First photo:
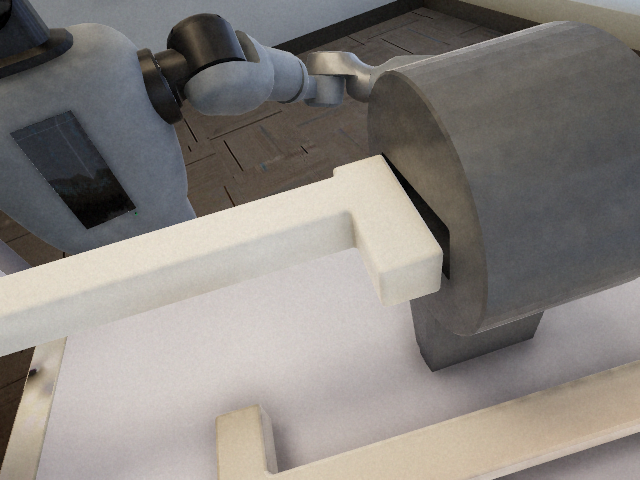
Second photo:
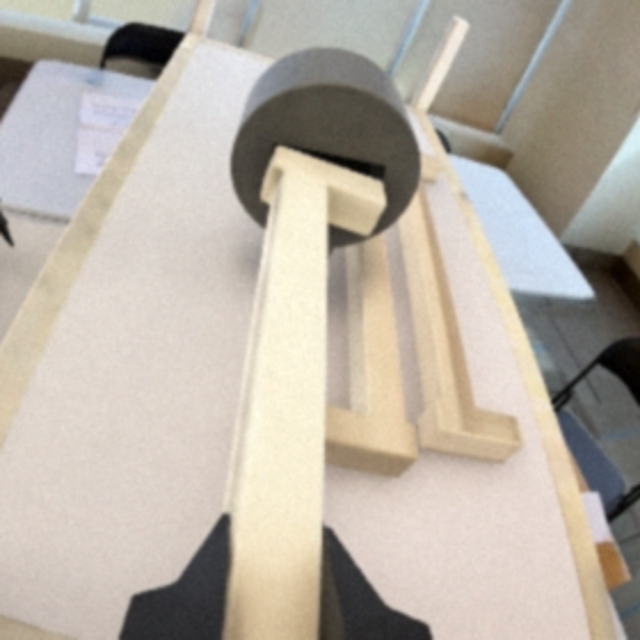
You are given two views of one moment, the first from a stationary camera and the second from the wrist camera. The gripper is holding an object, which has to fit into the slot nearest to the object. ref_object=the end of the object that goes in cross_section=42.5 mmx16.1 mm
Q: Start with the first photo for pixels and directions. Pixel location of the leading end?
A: [409, 216]

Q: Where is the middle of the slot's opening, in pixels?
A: [411, 208]

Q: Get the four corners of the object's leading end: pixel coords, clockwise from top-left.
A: [381, 152], [445, 252], [442, 291], [384, 191]

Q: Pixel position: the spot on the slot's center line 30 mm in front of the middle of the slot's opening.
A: [307, 241]

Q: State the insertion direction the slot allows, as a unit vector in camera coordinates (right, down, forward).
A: [0.95, -0.30, 0.05]

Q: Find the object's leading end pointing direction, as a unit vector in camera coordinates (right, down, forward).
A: [0.96, -0.29, 0.03]

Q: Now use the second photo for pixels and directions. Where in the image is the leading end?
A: [323, 179]

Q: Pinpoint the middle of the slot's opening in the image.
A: [325, 173]

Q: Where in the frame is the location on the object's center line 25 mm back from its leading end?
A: [322, 217]

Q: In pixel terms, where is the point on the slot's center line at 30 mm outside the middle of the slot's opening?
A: [326, 219]

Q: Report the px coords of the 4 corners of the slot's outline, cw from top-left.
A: [273, 142], [387, 166], [374, 202], [265, 180]

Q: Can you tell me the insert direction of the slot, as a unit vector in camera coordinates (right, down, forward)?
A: [0.05, -0.55, 0.83]

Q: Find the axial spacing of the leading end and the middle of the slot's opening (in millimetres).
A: 1

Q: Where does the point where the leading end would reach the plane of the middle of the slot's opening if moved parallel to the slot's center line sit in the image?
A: [323, 178]

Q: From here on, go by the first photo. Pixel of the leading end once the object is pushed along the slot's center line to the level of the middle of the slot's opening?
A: [411, 215]

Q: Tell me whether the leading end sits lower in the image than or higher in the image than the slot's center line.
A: lower

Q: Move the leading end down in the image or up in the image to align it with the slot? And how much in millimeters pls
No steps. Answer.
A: 2 mm up

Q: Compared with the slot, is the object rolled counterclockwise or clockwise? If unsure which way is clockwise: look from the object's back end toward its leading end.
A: clockwise

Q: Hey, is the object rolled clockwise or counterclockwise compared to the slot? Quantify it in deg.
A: 8° clockwise

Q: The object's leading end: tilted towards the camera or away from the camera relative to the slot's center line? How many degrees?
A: 1° towards

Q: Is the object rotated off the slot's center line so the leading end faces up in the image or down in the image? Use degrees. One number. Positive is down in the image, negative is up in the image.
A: 1

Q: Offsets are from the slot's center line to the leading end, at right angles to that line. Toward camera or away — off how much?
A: 2 mm away from the camera.

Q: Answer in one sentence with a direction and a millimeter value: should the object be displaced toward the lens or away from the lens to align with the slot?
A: It should be displaced 2 mm toward the lens.

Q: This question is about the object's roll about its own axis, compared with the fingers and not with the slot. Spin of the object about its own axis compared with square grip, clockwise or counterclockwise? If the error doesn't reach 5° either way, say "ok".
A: clockwise

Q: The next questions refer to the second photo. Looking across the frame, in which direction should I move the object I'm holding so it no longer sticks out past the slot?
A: To the right.

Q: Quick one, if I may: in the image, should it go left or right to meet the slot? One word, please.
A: right
